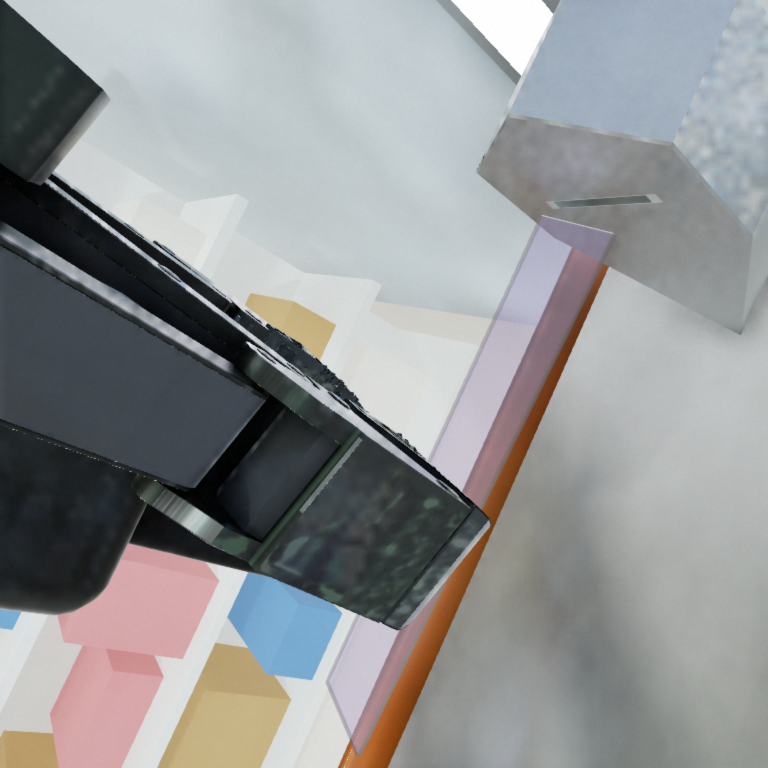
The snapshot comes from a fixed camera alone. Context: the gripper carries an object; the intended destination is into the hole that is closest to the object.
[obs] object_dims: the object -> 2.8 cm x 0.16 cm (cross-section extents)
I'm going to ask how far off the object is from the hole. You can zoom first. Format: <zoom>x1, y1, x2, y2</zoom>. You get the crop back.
<zoom>308, 100, 768, 560</zoom>
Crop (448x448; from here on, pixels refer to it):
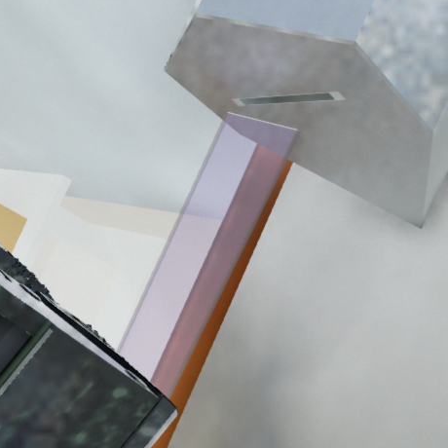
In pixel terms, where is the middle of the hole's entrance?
[283, 99]
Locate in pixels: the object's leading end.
[261, 120]
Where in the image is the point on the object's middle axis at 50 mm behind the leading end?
[179, 292]
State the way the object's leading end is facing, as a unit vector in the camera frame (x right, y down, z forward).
[0.39, -0.90, -0.22]
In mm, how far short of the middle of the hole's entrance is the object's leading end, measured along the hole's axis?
7.4 mm
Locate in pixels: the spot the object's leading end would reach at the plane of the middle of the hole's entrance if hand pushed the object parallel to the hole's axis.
[273, 95]
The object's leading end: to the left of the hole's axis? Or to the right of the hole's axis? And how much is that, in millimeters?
Left, 2.9 mm
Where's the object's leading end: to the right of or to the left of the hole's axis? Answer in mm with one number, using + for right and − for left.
-2.9
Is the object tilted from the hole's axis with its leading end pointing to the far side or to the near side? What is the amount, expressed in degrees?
Near side, 16°
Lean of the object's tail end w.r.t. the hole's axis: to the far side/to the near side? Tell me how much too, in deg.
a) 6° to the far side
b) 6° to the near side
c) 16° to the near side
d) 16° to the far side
d
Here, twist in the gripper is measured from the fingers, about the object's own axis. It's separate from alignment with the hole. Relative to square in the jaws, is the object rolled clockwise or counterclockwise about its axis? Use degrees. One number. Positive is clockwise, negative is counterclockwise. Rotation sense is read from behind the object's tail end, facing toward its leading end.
-6
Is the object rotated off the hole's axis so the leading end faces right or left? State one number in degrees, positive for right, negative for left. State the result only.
1
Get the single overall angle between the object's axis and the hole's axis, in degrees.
16°
